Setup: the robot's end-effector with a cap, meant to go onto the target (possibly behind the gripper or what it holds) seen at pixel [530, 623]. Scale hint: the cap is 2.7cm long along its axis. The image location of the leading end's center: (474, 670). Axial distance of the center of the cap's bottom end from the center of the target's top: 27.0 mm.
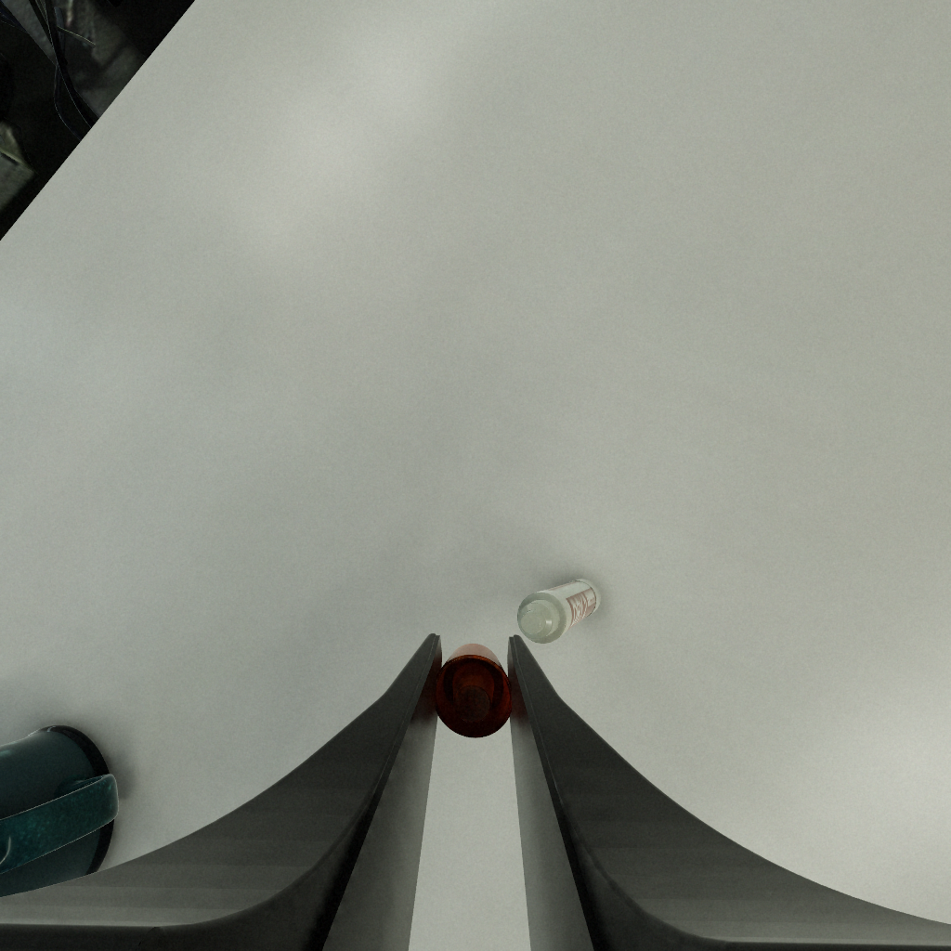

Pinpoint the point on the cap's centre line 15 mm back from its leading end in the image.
(469, 689)
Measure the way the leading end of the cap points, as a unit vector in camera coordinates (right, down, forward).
[0.07, 0.07, 1.00]
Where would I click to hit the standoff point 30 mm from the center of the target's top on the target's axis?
(505, 637)
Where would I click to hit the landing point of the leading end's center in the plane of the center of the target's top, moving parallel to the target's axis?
(500, 653)
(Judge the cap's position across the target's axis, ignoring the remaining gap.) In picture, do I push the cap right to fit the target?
Yes
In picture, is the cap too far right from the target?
No
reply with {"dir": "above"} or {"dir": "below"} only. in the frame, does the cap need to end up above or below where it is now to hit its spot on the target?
{"dir": "above"}
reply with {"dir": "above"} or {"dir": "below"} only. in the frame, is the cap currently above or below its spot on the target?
{"dir": "below"}
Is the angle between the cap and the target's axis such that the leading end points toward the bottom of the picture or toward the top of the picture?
Up
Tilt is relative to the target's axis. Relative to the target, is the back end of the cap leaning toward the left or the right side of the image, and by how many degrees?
Toward the right side, 14 degrees
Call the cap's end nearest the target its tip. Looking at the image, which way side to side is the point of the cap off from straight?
Left
